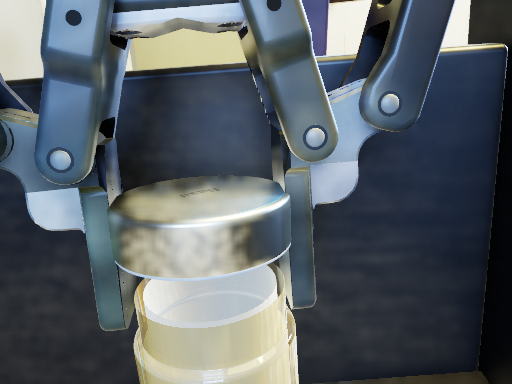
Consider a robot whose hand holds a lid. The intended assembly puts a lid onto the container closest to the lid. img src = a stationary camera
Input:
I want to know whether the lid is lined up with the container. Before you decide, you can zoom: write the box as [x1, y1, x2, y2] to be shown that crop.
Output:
[80, 124, 340, 384]
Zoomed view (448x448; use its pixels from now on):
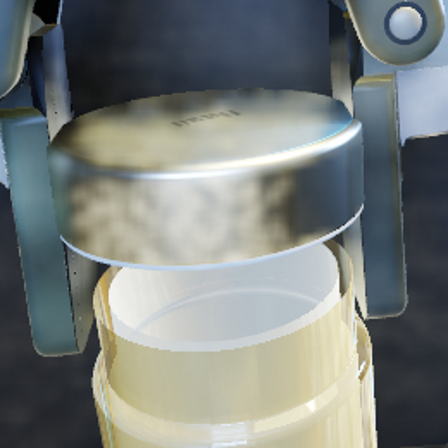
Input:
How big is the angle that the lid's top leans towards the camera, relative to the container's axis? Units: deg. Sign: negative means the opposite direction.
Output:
-3
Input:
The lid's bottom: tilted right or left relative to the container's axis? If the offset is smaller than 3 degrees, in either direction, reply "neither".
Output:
neither
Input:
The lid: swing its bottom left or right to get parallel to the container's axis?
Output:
right
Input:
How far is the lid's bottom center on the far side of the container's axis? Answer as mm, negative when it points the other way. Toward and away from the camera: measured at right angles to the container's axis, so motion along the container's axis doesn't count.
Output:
-0.4
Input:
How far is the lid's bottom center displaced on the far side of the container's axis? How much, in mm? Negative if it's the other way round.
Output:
-0.4
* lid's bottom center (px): (214, 206)
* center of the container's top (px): (231, 340)
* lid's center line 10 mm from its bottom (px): (208, 140)
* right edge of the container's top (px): (363, 320)
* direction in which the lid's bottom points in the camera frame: [0.05, 0.97, 0.24]
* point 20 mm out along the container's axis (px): (218, 224)
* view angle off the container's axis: 57 degrees
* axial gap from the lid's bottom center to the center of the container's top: 23.2 mm
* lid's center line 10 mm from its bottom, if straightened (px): (206, 142)
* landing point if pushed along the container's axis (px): (229, 342)
